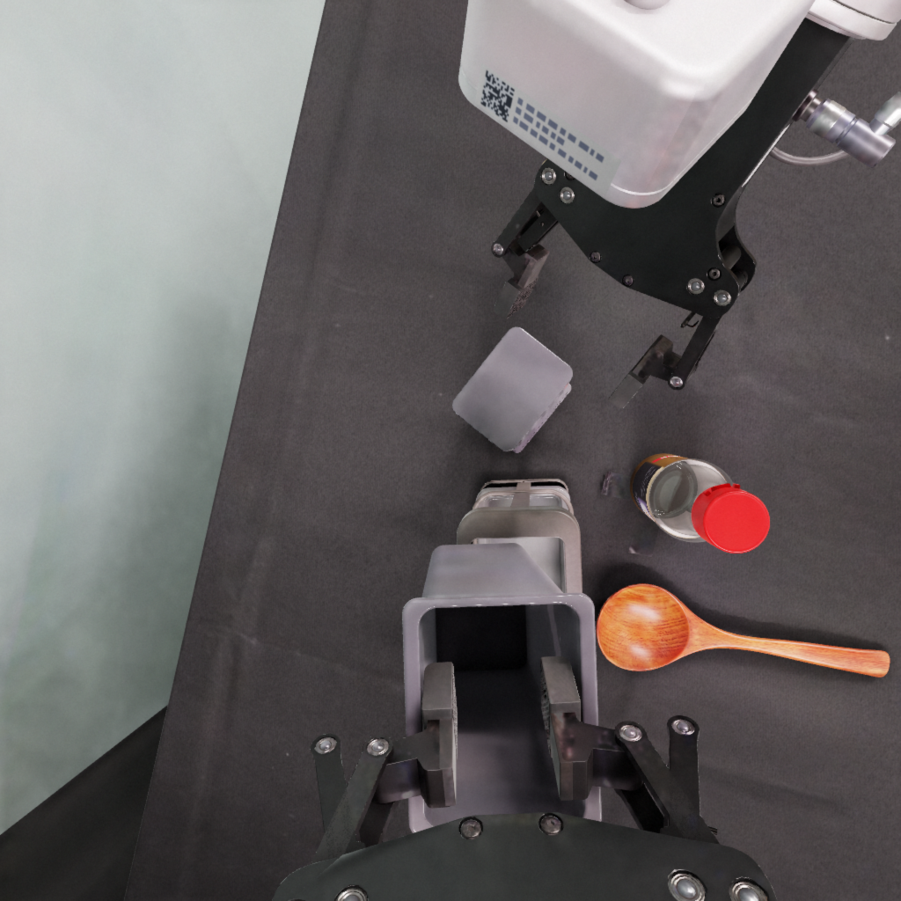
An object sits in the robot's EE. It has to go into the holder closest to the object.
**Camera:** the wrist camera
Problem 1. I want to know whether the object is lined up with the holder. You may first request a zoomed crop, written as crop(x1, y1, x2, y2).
crop(280, 480, 670, 870)
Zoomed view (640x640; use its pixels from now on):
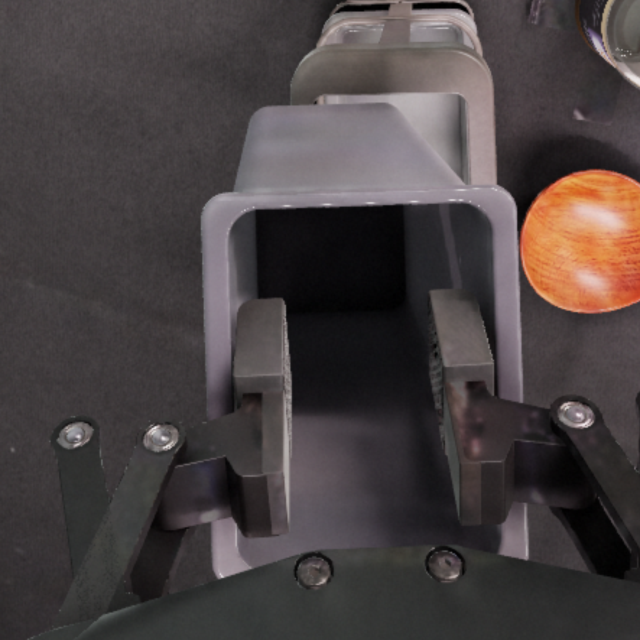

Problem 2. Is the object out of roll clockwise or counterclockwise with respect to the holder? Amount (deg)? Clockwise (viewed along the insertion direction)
0 deg

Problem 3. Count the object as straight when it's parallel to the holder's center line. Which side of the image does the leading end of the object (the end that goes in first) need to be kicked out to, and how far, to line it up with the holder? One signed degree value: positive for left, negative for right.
-7°

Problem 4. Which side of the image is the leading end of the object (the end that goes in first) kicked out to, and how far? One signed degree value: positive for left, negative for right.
7°

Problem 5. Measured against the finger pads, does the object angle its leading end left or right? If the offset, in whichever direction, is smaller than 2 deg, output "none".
none

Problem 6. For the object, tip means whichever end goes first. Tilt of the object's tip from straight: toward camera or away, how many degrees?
Away, 5°

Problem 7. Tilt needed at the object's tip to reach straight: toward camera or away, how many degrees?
Toward, 5°
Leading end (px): (328, 208)
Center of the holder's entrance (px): (392, 198)
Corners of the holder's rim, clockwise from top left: (311, 95), (467, 92), (475, 302), (320, 301)
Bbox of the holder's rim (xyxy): [311, 92, 475, 302]
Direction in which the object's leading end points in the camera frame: [0.00, 0.01, 1.00]
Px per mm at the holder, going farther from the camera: 3.3
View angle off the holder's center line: 16 deg
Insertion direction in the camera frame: [0.14, -0.04, 0.99]
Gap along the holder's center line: 20 mm
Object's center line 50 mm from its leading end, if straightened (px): (308, 271)
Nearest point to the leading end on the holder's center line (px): (390, 218)
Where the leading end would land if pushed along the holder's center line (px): (335, 189)
